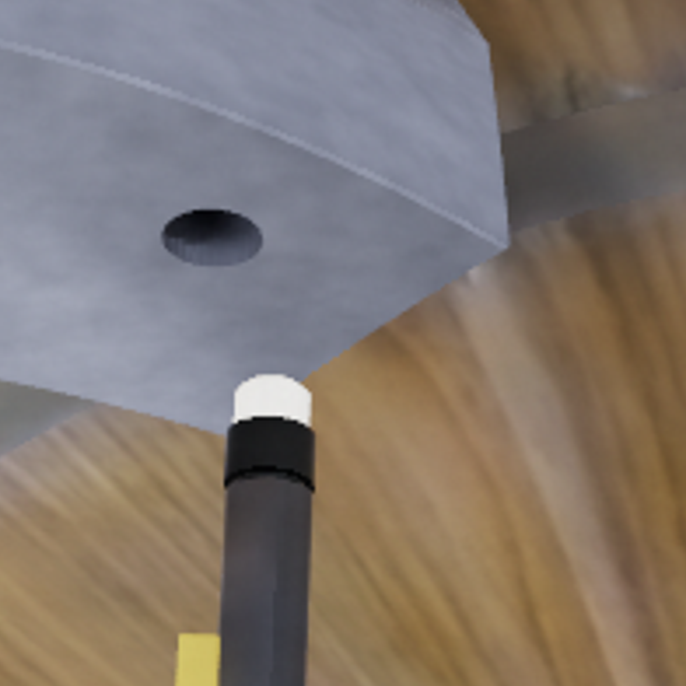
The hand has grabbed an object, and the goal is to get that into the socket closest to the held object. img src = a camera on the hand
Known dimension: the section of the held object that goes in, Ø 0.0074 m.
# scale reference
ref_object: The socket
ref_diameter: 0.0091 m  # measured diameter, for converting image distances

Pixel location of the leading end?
[272, 389]
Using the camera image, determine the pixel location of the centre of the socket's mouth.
[212, 238]
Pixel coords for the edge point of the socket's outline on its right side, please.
[263, 241]
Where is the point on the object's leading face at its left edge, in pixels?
[235, 387]
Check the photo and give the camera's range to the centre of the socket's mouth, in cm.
10.5 cm
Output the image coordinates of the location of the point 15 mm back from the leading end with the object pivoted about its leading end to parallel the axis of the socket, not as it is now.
[265, 537]
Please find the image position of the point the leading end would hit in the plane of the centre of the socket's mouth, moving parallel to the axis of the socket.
[279, 240]
